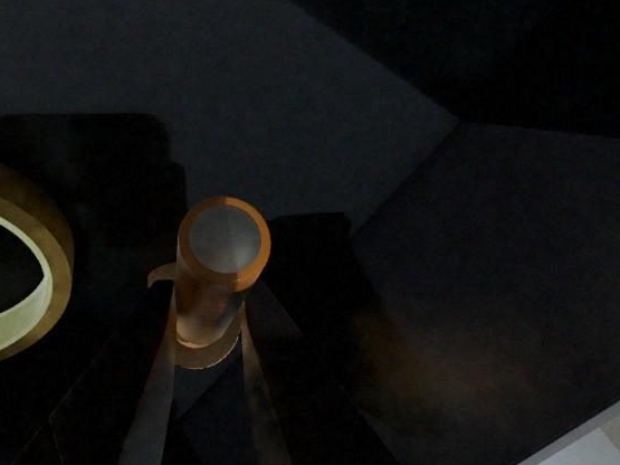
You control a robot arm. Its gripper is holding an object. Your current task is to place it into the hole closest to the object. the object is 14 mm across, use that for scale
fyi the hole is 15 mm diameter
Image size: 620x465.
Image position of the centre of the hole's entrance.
(196, 316)

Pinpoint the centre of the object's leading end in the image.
(200, 315)

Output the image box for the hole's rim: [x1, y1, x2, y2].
[168, 287, 224, 347]

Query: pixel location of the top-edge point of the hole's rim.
(197, 286)

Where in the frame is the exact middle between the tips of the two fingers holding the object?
(202, 298)

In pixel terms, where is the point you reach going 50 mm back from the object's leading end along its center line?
(225, 237)

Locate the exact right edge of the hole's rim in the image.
(224, 316)

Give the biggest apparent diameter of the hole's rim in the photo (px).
61 px

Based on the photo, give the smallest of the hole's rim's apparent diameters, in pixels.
55 px

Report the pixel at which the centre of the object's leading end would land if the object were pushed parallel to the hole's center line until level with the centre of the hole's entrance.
(197, 315)

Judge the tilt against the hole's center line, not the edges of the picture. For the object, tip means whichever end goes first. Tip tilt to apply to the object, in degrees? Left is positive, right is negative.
+2°

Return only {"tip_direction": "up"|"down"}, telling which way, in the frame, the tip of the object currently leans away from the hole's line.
{"tip_direction": "down"}

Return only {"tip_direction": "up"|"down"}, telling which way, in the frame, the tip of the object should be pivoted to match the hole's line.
{"tip_direction": "up"}
